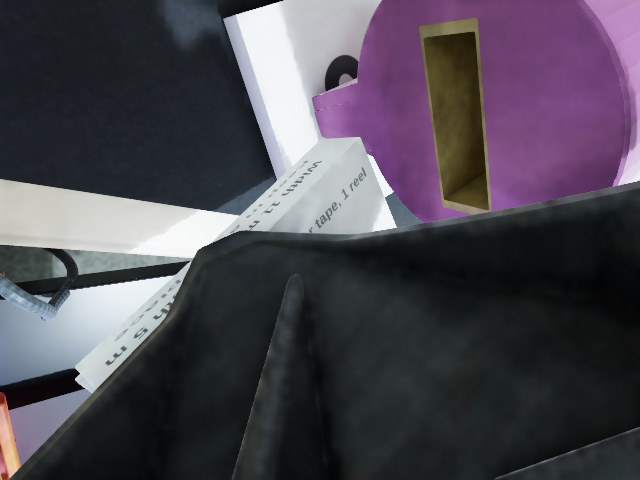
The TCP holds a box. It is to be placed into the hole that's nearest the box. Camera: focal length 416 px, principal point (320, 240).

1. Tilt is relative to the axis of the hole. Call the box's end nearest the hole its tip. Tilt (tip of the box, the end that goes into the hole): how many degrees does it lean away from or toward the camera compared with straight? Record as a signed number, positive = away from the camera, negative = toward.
6.6°

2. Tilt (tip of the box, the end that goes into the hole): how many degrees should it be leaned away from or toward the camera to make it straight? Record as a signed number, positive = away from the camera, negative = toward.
-6.6°

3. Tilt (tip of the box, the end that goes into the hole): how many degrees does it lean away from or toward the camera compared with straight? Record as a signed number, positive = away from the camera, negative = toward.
6.6°

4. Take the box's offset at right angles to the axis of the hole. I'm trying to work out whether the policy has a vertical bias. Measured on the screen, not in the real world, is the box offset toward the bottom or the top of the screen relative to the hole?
Bottom

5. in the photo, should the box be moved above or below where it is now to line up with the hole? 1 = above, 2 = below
1

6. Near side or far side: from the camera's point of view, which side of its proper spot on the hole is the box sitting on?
Far side

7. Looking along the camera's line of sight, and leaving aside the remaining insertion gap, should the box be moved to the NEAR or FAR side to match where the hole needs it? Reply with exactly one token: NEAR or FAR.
NEAR

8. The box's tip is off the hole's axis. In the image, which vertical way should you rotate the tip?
Down

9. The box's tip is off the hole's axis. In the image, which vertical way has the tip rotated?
Up

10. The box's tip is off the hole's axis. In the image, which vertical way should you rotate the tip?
Down

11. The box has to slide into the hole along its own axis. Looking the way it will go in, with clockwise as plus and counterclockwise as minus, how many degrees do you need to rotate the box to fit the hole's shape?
+1.9°

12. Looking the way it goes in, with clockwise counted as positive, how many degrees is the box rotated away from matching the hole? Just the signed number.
-1.9

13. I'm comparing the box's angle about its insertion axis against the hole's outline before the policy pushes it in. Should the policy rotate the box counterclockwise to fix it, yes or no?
No.
